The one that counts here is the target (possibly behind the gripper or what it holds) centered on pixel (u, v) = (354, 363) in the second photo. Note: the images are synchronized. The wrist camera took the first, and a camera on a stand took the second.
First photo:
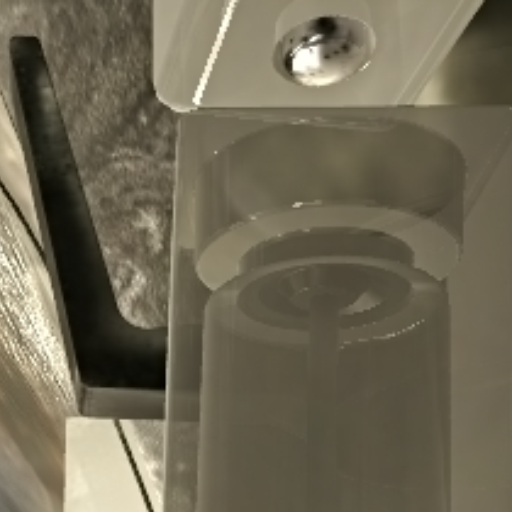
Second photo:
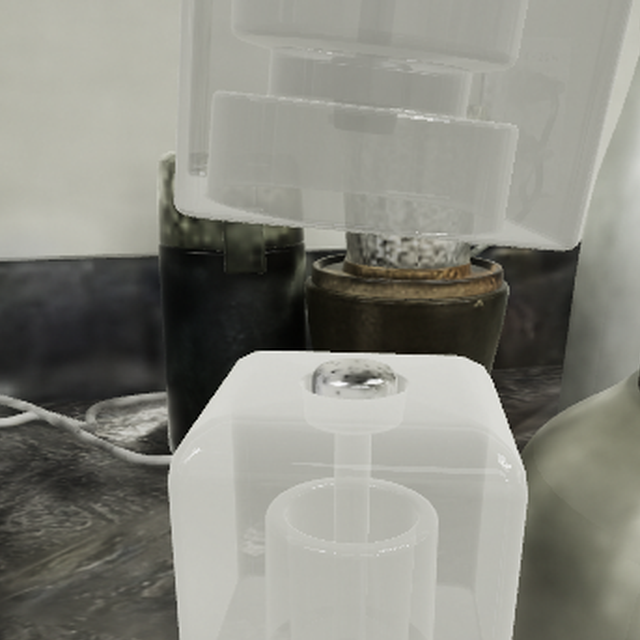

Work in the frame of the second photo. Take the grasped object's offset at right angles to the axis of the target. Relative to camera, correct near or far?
Far

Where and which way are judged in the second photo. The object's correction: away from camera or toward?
Away from the camera.

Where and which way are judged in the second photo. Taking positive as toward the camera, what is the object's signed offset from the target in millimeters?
+0.7 mm

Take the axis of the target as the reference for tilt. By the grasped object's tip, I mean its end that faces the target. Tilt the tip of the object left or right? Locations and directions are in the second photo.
Right

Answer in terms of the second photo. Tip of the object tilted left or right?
Left
